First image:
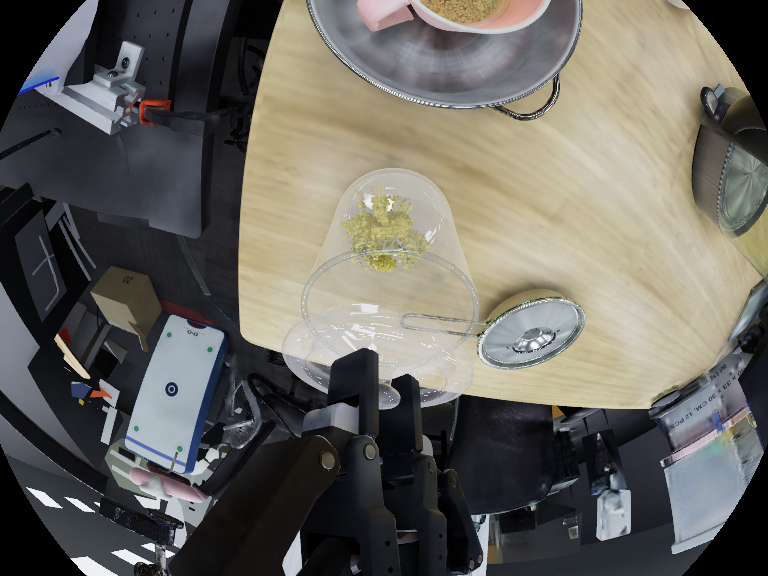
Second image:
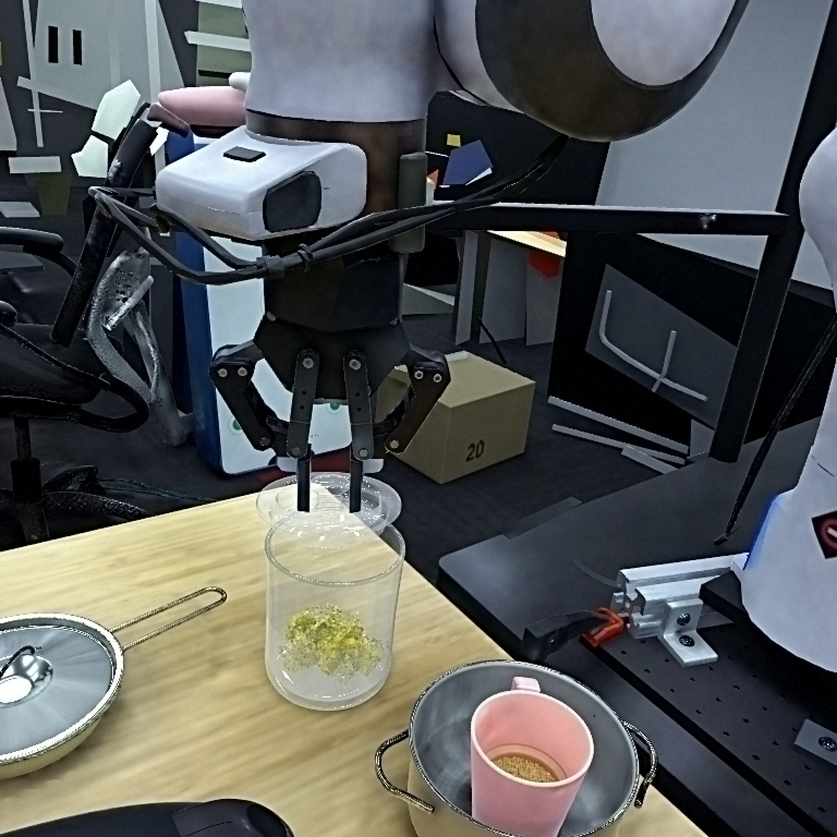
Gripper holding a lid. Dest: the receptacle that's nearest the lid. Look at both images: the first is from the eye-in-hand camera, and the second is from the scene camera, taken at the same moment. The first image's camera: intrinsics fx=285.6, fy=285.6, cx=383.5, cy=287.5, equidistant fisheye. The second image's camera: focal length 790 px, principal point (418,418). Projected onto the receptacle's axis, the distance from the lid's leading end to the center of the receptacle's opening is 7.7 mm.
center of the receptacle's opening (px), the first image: (389,321)
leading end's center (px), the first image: (380,346)
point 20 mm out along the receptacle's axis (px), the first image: (387,357)
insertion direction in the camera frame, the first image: [0.05, -0.69, 0.72]
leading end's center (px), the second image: (328,523)
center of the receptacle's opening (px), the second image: (335,542)
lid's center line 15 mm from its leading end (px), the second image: (329,501)
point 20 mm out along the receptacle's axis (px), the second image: (337,514)
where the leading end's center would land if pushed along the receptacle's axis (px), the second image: (328,534)
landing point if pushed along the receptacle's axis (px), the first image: (381,333)
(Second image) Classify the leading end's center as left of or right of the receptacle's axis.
left
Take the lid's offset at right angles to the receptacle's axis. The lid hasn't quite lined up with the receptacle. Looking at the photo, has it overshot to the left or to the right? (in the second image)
It has overshot to the left.
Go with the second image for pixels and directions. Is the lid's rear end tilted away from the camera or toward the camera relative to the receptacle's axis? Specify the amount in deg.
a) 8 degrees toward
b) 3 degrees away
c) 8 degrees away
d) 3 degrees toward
c
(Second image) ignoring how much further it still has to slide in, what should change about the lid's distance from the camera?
make it closer
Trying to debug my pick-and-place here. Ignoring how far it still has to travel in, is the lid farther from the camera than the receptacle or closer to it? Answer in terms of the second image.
Farther
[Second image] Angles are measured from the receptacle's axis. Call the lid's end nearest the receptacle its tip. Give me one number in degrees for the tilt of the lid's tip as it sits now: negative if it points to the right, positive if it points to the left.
-2°
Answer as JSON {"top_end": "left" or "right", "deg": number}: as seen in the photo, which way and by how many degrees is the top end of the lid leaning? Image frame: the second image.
{"top_end": "left", "deg": 2}
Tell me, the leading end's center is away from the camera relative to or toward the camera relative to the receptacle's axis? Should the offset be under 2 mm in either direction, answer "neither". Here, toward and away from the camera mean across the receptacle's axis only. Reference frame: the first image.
away
